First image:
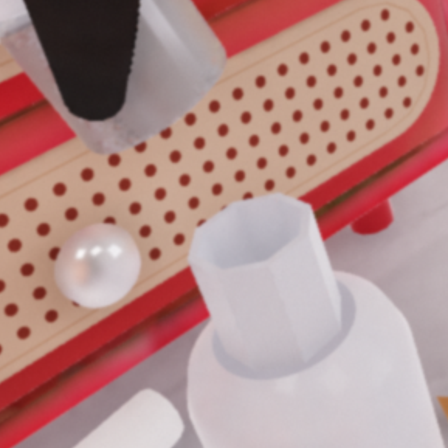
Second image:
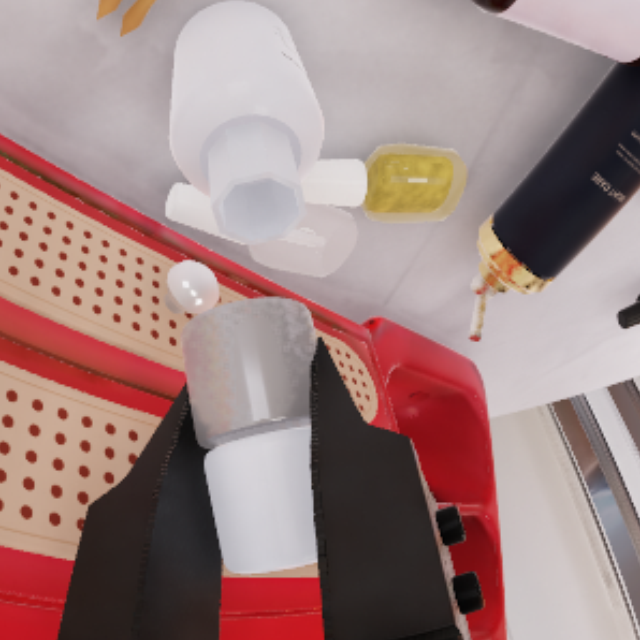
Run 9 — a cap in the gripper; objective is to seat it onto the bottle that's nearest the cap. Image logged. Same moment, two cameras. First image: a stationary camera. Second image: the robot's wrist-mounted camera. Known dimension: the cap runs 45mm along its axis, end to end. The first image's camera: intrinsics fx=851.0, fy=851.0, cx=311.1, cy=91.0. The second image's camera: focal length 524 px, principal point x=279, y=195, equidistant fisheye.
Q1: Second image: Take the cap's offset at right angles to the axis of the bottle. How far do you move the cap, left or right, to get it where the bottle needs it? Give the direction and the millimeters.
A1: 6.0 mm right

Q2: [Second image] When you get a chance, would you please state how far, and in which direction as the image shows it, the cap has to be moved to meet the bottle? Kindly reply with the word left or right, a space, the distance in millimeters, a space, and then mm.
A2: right 6.0 mm

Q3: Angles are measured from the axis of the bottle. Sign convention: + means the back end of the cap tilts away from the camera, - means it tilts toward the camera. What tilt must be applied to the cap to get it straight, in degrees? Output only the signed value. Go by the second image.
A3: -15

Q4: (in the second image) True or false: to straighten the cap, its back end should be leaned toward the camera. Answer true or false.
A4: true

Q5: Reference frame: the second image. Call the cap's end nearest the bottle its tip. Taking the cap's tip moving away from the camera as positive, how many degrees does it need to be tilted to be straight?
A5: 15°

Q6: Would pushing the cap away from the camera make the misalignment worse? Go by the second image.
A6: Yes

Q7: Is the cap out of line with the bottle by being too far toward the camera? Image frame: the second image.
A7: No

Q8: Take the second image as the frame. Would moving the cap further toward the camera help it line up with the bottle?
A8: Yes

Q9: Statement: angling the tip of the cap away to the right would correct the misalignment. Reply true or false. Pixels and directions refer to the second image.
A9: true
